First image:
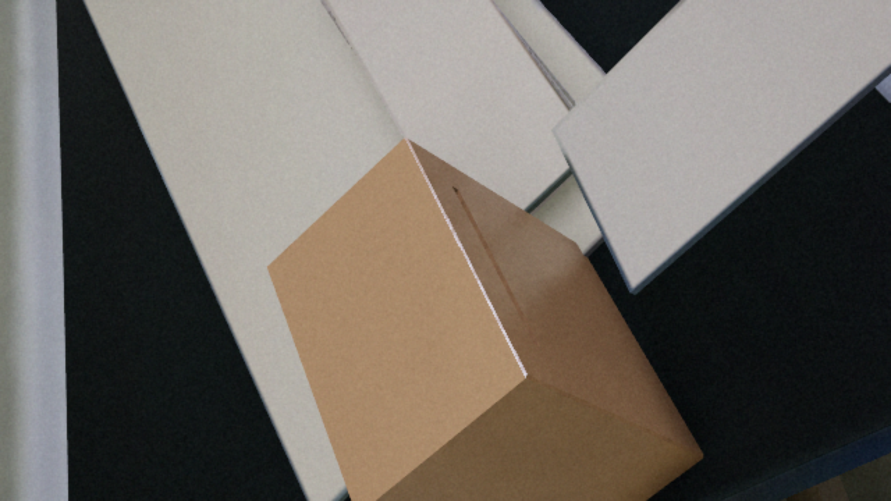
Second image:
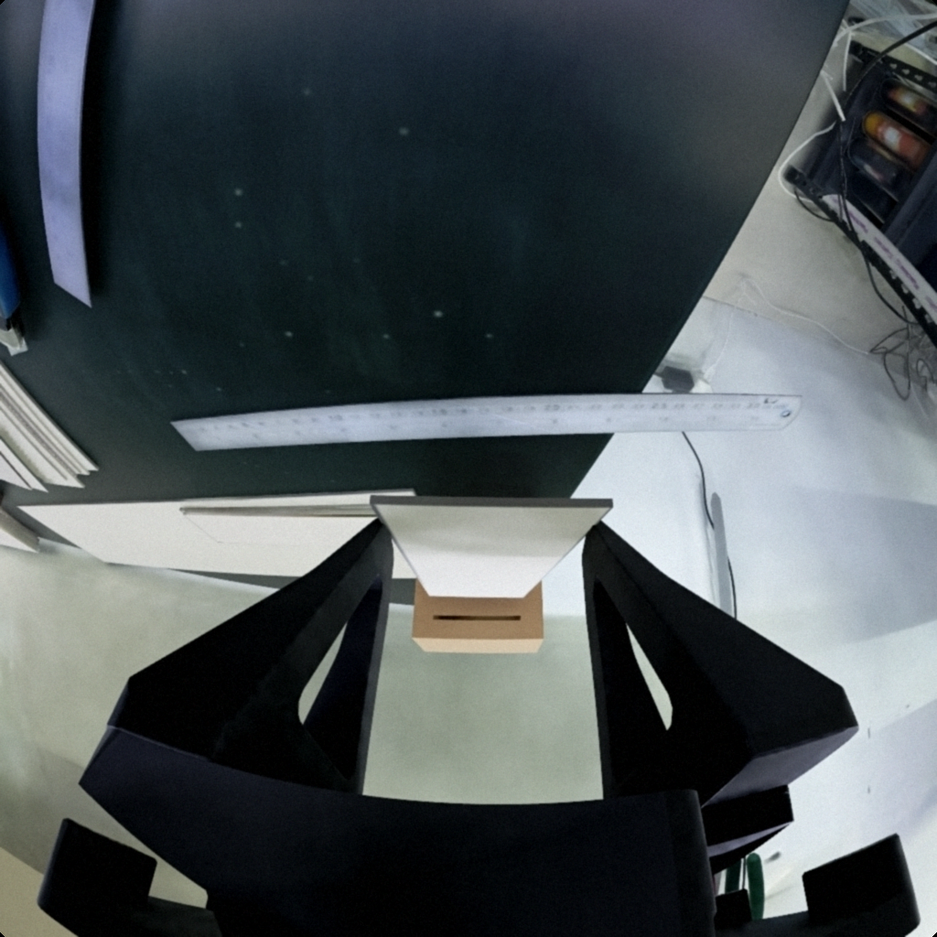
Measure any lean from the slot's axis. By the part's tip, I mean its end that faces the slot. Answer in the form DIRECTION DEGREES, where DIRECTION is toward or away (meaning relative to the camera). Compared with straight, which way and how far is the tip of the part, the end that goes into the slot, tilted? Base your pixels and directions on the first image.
away 10

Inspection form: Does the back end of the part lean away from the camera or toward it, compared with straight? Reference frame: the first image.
The back end leans 10° toward the camera.

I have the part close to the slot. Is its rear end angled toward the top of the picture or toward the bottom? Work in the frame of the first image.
Top

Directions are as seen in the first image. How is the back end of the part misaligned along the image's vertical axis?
Tilted up

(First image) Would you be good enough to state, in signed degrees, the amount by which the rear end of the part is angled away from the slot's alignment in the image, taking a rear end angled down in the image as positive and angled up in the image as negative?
-2°

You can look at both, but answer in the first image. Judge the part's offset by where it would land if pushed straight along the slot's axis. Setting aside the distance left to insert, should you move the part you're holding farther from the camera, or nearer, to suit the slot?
Nearer

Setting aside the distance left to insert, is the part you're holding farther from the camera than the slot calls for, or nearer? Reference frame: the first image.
Farther

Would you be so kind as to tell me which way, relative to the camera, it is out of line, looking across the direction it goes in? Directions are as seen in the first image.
Away from the camera

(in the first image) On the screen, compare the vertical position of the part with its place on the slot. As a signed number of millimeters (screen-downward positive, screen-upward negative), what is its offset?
+5.1 mm

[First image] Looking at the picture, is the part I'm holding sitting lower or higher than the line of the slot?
lower

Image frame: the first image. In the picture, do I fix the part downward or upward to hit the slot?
Fix it upward in the picture.
